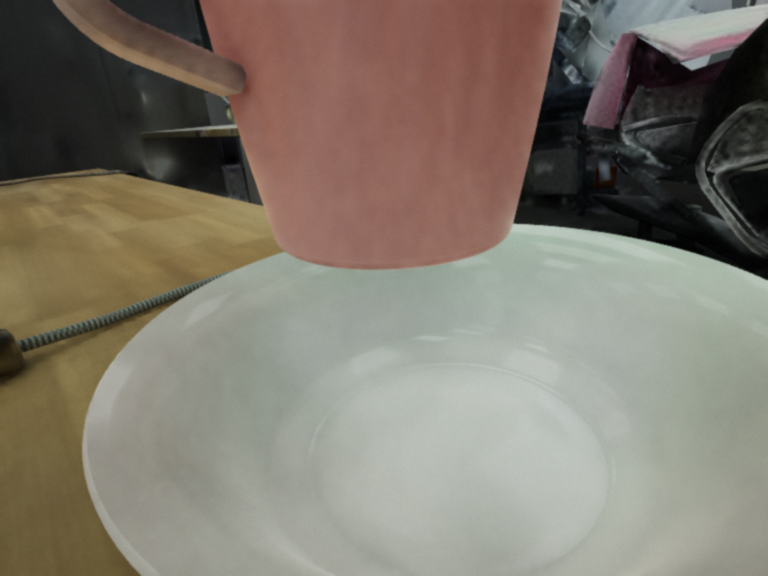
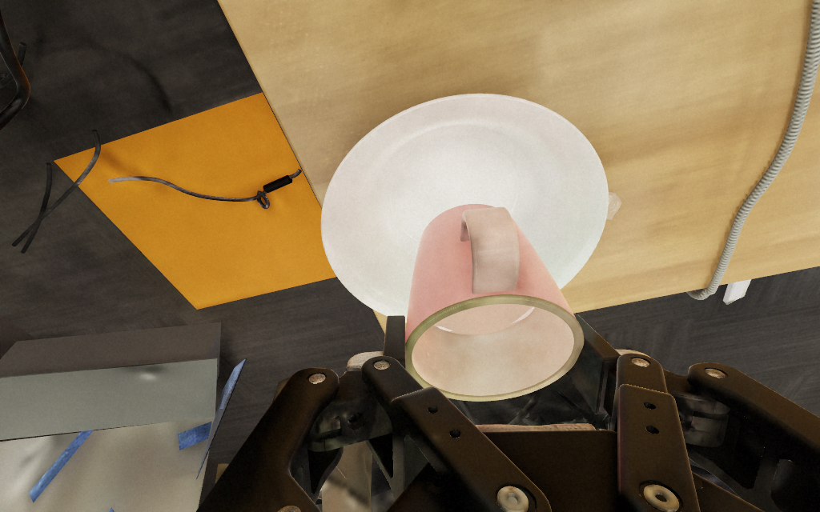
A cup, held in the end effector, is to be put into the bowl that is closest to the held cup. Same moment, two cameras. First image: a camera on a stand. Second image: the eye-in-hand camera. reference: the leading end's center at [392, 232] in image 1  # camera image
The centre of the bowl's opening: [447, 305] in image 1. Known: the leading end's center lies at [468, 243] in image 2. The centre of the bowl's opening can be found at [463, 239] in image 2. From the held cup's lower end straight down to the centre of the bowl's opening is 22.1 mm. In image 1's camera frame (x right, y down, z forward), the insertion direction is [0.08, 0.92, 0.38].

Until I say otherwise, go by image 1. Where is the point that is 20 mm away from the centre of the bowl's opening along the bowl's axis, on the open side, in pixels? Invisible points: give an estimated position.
[445, 228]
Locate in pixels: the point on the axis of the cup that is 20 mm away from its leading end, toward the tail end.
[388, 136]
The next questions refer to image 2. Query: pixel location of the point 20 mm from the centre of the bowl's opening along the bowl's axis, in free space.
[468, 262]
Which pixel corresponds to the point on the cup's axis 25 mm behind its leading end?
[476, 279]
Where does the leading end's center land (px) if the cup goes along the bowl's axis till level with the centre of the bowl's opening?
[462, 218]
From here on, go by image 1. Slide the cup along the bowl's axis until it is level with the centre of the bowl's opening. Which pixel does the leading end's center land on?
[400, 322]
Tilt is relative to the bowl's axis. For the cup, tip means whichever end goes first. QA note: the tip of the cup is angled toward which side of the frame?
Left
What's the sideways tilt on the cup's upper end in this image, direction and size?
Right, 2°
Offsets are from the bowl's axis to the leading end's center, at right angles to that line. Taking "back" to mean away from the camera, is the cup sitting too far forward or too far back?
too far forward
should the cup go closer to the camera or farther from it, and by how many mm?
farther from the camera, 8.2 mm
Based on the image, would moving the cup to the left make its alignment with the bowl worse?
Yes
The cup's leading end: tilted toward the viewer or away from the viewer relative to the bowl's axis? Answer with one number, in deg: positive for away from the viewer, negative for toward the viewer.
0
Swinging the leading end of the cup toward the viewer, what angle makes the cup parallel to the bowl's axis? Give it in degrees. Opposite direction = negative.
0
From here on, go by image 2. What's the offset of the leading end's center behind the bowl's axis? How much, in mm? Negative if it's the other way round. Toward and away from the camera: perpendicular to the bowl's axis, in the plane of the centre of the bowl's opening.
-14.3
